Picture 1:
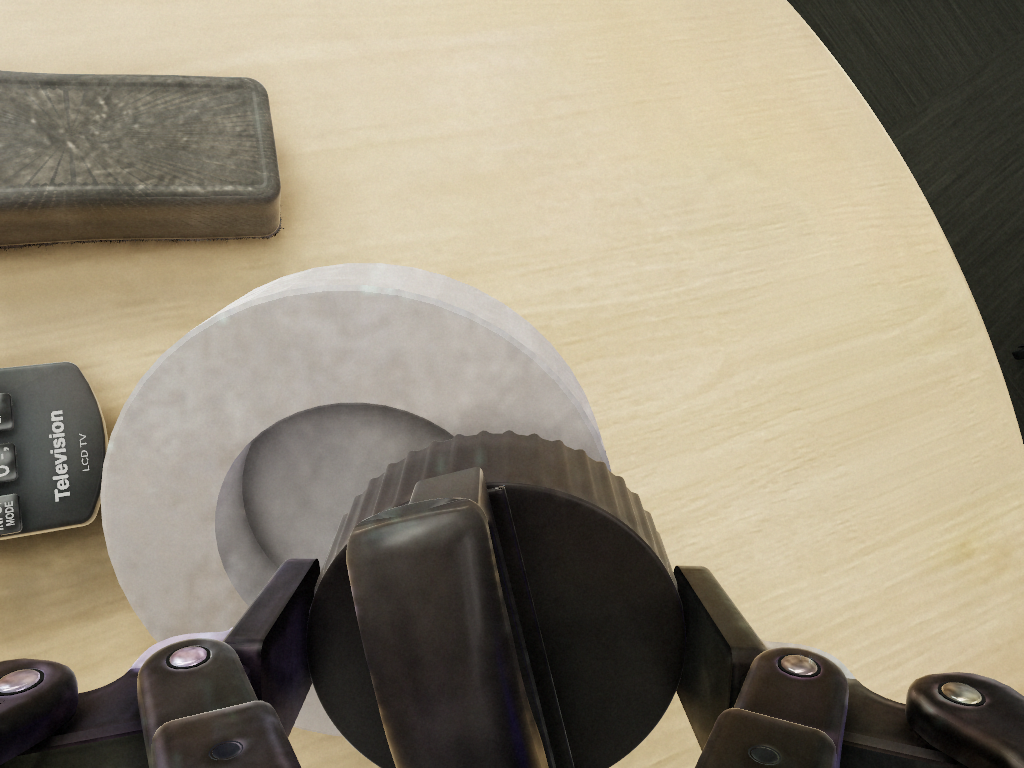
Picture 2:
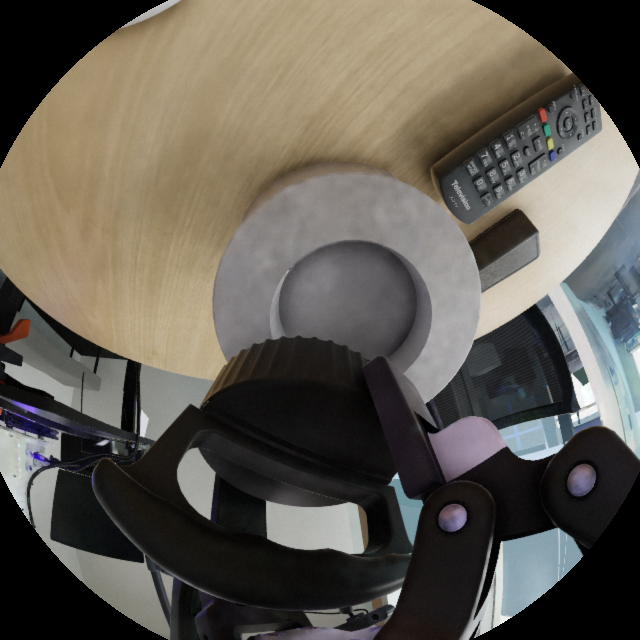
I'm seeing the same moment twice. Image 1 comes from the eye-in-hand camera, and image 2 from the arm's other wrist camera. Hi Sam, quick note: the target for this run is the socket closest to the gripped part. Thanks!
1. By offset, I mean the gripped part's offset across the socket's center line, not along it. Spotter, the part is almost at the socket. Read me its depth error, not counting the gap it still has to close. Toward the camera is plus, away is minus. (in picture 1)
+10.9 mm
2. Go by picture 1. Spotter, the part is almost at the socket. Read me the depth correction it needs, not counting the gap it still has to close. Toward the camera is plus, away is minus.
-10.9 mm
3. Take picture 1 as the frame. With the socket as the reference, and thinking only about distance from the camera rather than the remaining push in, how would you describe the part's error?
Closer to the camera than the target
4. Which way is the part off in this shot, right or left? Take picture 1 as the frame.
It's off to the right.
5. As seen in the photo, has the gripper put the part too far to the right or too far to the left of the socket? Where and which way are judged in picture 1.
It has put it too far to the right.
